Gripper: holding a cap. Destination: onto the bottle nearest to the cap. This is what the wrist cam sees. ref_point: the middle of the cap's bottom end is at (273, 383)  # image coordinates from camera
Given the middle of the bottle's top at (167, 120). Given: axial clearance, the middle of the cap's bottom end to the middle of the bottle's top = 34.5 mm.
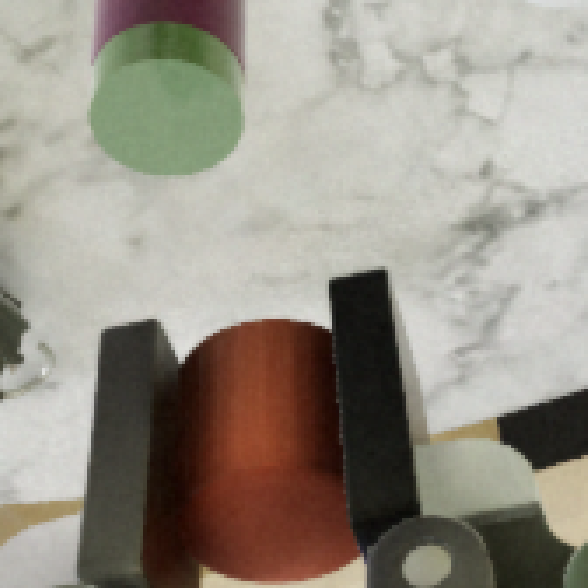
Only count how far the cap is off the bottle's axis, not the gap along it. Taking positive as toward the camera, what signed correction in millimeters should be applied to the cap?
+12.6 mm

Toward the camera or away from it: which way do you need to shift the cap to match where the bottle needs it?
Toward

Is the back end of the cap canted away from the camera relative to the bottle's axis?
No

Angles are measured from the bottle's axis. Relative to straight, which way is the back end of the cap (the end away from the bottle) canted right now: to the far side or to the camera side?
Camera side

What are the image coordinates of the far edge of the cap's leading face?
(271, 445)

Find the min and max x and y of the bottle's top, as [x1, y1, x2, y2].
[88, 58, 244, 177]

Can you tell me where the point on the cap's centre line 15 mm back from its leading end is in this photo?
(277, 480)

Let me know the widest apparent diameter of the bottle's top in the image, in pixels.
156

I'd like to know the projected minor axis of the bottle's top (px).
118

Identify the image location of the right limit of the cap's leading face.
(369, 382)

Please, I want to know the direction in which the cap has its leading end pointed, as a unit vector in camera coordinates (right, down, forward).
[-0.07, -0.70, 0.71]

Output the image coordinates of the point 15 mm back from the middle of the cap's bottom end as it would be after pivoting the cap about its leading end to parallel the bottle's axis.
(277, 485)

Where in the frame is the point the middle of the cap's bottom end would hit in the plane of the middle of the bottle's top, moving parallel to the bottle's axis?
(267, 190)
